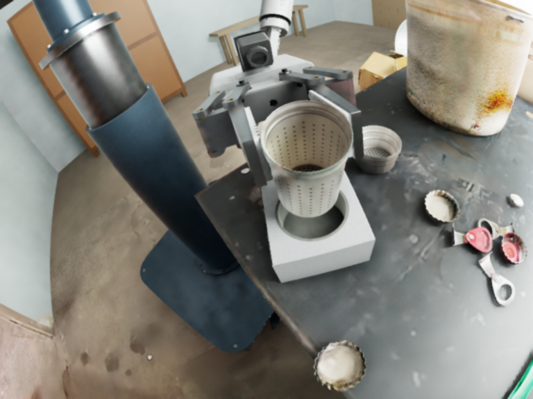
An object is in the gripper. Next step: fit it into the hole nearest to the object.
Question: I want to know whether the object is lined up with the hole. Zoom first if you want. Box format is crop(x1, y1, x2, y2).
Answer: crop(220, 80, 410, 270)
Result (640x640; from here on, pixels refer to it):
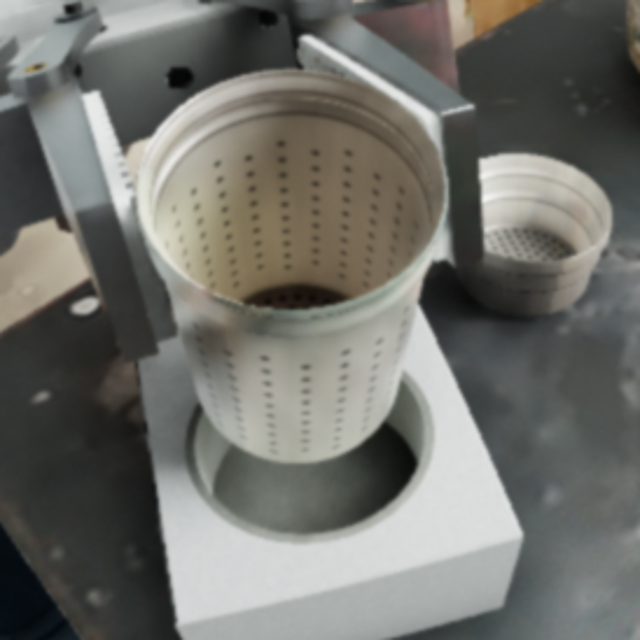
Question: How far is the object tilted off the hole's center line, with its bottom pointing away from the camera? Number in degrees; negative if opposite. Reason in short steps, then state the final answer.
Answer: Bottom at (297, 370)
50 mm back along its center line: (291, 195)
If it were straight, that would be at (254, 130)
The difference has a component of 57.9 px towards the camera
At about 4.42 px/mm, that's 57.9 / 4.42 = 13.1 mm
Its rear end leans asin(13.1 / 50) = 15° that way, so its bottom points away from the camera
=> 15
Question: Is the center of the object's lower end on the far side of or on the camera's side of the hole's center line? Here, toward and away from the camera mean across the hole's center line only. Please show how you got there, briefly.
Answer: Bottom at (297, 370), hole at (308, 432)
Gap along the axis ≈ 8.3 mm
Pushed straight in, it lands at (301, 399)
Its miss has a component of 33.7 px away from the camera
Scale that way ≈ 4.41 px/mm
Offset = 33.7 / 4.41 = 7.6 mm
=> far side
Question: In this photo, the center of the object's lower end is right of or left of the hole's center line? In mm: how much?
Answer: left, 0.4 mm
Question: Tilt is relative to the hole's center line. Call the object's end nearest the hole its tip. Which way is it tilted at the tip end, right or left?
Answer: left
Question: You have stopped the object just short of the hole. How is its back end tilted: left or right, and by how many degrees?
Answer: Right, 3°
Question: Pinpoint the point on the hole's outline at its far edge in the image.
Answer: (295, 347)
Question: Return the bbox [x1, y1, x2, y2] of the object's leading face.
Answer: [197, 285, 397, 465]
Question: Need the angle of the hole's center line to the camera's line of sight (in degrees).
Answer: 36°
